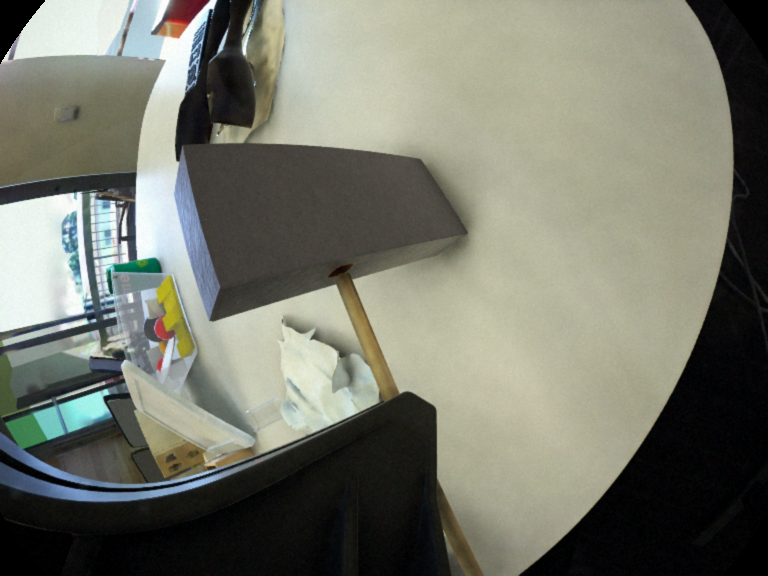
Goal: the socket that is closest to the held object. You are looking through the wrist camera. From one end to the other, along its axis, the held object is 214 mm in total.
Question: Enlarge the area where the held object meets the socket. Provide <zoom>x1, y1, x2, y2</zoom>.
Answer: <zoom>300, 210, 410, 320</zoom>
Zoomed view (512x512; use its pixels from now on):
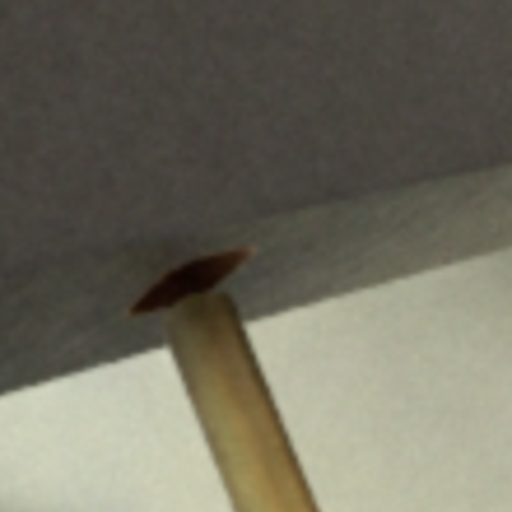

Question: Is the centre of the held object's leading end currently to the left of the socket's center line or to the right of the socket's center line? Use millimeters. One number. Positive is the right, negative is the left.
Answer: -0.5

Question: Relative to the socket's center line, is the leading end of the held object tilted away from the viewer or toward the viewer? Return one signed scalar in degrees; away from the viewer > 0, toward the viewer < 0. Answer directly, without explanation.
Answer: 9
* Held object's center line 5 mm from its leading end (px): [220, 373]
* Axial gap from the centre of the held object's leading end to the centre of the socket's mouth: 0.7 mm

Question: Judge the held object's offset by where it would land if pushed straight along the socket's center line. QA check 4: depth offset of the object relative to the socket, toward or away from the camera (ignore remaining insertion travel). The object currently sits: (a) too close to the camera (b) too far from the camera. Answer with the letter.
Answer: b

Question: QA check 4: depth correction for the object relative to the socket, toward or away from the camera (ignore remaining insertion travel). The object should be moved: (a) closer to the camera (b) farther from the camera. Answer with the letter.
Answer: a
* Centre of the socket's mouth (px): [190, 281]
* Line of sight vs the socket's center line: 75 degrees
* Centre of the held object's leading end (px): [194, 307]
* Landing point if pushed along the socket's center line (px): [190, 298]
